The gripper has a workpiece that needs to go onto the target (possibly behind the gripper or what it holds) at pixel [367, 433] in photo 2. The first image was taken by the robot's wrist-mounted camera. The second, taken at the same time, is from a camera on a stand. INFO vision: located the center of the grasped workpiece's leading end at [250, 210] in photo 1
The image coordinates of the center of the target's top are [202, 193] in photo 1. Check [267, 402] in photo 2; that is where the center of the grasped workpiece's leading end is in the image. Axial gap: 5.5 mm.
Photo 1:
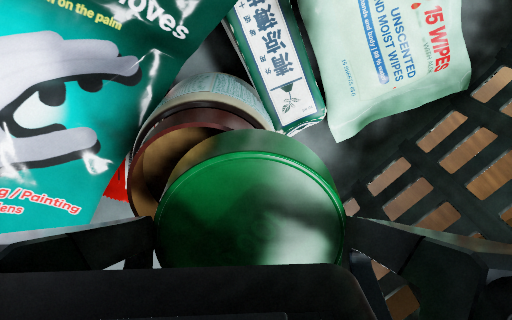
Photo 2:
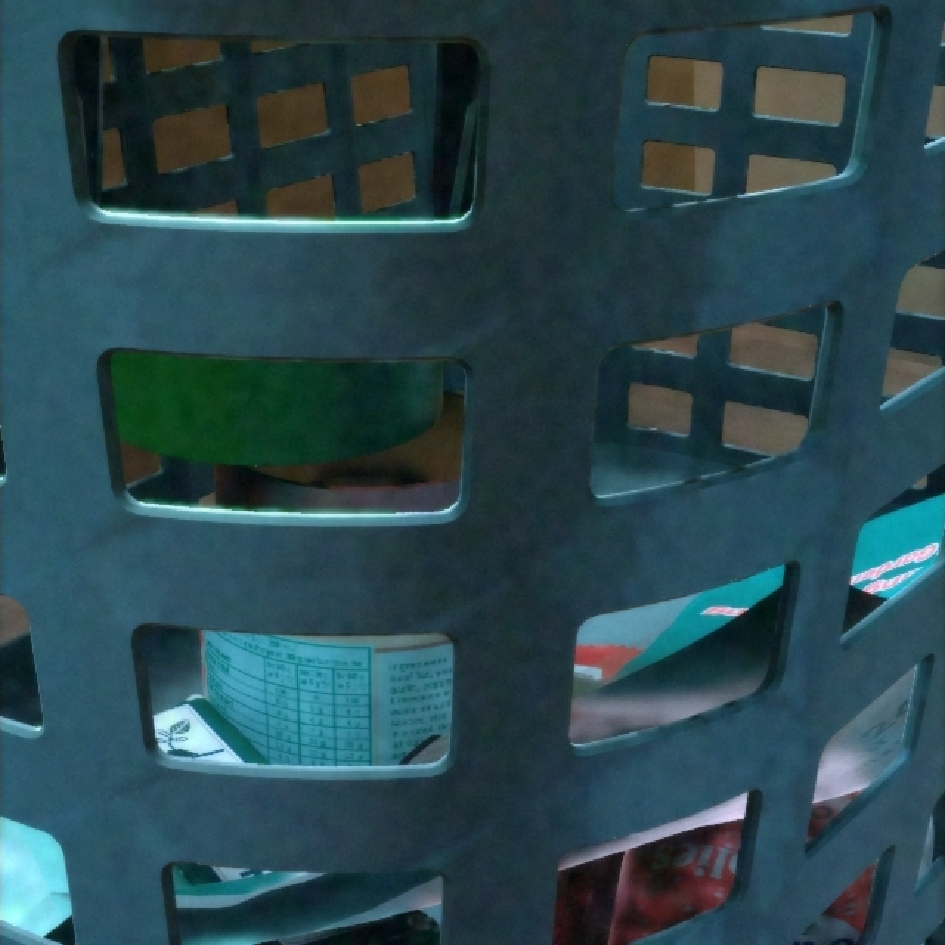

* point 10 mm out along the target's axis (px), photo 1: [200, 206]
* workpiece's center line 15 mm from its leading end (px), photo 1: [250, 233]
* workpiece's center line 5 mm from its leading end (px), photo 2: [266, 377]
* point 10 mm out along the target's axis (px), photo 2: [367, 383]
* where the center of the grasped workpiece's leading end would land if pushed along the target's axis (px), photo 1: [250, 203]
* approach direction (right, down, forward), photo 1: [-0.04, -0.41, 0.91]
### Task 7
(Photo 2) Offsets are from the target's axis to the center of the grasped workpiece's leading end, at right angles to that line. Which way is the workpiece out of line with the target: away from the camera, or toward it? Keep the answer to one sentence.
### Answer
It is out of line away from the camera.
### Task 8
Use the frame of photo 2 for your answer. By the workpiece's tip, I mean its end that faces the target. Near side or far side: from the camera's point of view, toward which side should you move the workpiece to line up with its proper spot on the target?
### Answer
Near side
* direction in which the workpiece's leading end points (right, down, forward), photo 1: [-0.01, -0.40, 0.92]
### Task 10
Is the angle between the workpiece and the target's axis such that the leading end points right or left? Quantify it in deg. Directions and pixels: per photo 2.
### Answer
2 degrees left
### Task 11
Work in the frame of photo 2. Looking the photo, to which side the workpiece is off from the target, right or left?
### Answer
Left
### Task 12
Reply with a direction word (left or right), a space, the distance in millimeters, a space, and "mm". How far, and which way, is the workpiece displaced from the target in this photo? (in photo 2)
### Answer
left 19.1 mm
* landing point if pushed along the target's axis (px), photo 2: [267, 428]
